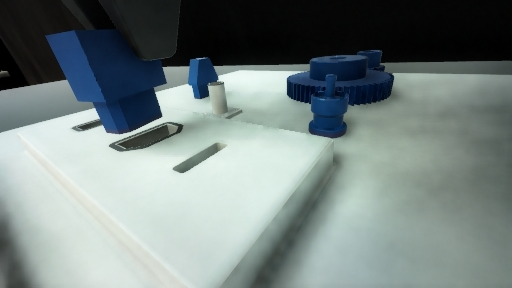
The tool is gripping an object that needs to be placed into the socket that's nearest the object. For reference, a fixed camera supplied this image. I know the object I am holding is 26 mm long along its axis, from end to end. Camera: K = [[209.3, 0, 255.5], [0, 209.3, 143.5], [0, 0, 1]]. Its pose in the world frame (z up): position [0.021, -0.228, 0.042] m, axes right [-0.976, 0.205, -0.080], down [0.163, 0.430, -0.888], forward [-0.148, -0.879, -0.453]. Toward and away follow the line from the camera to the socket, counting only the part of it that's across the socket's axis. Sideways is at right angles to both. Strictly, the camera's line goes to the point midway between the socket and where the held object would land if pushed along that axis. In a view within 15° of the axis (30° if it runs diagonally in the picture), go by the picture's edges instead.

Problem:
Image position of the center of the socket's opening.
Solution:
[151, 135]
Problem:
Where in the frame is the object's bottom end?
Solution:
[138, 123]
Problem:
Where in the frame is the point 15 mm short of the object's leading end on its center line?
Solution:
[120, 75]
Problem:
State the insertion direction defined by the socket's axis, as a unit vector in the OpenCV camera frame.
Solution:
[0.08, 0.89, 0.45]
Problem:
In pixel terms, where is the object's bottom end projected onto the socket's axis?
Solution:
[146, 120]
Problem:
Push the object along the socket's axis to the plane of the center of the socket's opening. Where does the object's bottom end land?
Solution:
[144, 138]
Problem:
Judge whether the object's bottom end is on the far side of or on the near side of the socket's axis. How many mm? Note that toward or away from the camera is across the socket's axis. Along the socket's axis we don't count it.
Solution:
1 mm to the near side
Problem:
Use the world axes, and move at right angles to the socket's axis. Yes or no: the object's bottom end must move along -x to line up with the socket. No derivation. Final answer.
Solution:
Yes
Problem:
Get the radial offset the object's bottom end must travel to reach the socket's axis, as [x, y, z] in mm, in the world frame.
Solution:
[-2.0, -1.6, 0.0]
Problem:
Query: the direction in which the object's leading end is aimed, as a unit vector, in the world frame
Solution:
[-0.02, 0.00, -1.00]
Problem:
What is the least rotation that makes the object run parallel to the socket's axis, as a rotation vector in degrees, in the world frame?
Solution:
[0, -1, 0]
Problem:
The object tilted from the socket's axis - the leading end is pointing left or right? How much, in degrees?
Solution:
1° right
